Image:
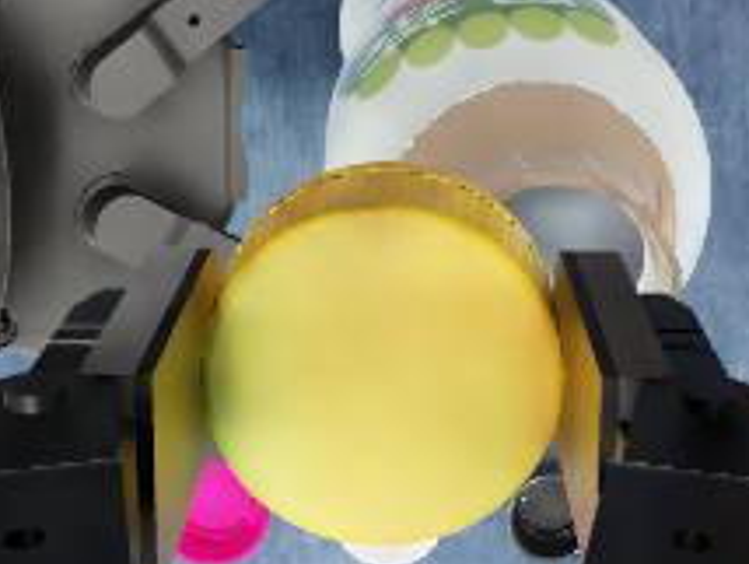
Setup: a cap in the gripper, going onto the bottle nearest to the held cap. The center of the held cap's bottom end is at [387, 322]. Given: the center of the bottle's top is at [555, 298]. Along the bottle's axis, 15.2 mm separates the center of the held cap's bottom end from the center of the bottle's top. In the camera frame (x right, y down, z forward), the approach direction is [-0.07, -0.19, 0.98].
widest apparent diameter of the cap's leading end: 335 px
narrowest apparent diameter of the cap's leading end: 315 px
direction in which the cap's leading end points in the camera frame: [-0.01, -0.18, 0.98]
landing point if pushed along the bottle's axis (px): [383, 276]
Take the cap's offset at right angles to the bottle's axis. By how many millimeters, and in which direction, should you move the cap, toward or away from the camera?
8.7 mm away from the camera
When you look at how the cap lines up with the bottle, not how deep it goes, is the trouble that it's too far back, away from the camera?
No
